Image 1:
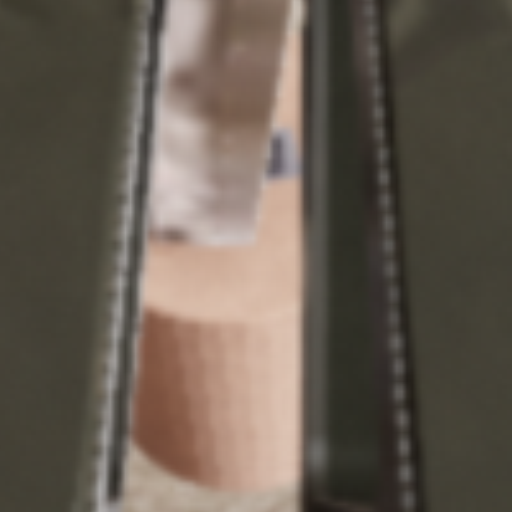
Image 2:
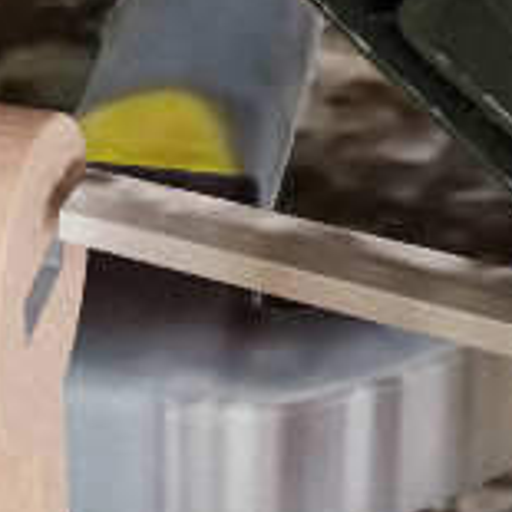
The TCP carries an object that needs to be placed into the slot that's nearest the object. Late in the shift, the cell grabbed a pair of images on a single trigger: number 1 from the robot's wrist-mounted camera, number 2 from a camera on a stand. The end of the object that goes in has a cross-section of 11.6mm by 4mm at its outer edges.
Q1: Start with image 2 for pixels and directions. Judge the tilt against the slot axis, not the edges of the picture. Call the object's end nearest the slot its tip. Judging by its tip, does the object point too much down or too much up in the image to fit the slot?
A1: up
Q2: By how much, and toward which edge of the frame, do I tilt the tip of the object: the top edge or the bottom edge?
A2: 6° toward the bottom edge
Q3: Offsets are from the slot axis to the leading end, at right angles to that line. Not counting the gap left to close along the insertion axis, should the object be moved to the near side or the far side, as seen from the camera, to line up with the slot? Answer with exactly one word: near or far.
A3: far
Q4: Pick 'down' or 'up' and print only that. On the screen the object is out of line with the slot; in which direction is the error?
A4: up
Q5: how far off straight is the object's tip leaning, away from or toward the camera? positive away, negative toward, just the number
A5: +3°
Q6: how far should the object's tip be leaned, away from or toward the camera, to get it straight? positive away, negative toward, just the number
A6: -3°
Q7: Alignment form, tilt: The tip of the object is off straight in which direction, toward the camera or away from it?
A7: The tip is off straight by 3° away from the camera.
